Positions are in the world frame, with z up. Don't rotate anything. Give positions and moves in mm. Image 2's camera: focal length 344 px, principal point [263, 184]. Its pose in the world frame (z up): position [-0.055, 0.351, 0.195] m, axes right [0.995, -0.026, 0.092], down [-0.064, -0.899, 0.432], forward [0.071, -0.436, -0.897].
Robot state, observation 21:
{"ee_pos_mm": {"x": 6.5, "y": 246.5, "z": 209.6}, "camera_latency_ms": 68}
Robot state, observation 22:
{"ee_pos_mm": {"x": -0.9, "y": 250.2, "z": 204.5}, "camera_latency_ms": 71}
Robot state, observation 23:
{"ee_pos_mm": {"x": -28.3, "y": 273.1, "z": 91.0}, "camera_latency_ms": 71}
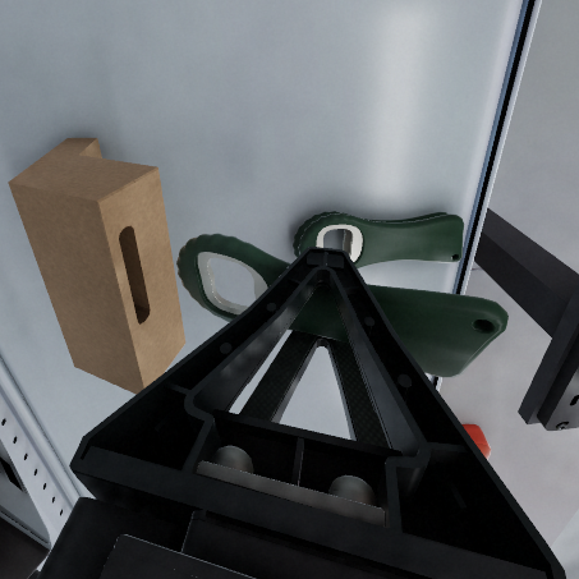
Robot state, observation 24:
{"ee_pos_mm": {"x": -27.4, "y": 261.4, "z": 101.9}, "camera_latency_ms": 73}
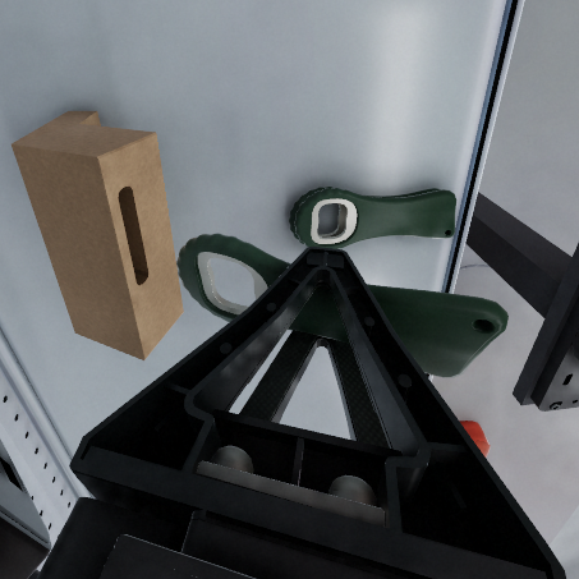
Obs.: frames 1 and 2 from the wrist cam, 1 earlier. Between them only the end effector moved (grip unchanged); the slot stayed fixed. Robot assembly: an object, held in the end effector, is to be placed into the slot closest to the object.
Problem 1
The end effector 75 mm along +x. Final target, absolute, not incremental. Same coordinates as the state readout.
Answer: {"x": 47.6, "y": 261.4, "z": 101.9}
